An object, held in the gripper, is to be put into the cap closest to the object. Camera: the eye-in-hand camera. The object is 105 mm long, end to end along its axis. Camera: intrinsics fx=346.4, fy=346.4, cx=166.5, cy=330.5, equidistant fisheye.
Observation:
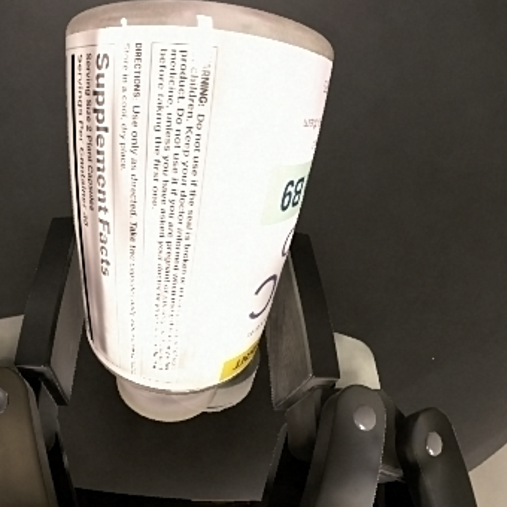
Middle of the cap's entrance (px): (209, 348)
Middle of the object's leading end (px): (167, 378)
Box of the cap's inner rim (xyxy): [165, 319, 254, 383]
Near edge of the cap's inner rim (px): (209, 384)
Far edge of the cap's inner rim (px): (210, 319)
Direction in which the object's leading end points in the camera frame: [-0.06, 0.72, 0.69]
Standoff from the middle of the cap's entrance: 4.1 mm
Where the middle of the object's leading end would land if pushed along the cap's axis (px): (167, 385)
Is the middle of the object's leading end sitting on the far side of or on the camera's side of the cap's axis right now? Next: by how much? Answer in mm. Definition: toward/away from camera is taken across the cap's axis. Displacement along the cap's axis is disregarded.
19.6 mm to the camera's side
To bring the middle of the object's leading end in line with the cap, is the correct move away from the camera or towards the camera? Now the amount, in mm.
19.6 mm away
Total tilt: 3.8°
